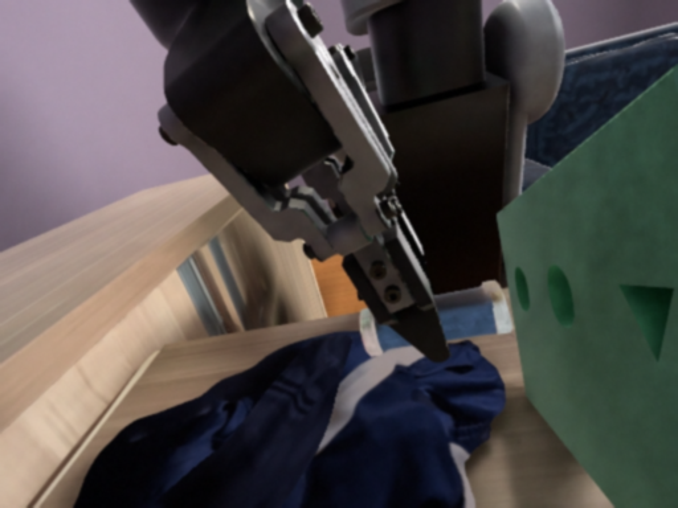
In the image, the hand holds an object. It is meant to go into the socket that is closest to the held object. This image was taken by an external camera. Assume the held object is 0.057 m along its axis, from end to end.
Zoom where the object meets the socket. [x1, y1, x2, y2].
[270, 150, 590, 470]
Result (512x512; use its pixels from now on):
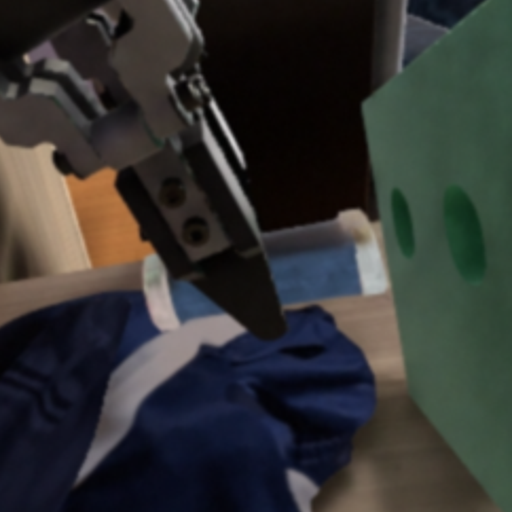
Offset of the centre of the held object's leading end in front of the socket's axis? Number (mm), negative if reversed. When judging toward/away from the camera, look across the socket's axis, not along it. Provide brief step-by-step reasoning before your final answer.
Leading end at (373, 249), socket at (462, 233)
Gap along the axis ≈ 19.2 mm
Pushed straight in, it lands at (461, 241)
Its miss has a component of 2.9 px away from the viewer
Scale that way ≈ 1.53 px/mm
Offset = 2.9 / 1.53 = 1.9 mm
Final answer: -1.9
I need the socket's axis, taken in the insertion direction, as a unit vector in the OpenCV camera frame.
[0.96, -0.14, -0.24]
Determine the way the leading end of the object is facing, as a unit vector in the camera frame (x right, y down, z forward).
[0.93, -0.25, -0.29]
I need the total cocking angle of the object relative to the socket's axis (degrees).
7 deg
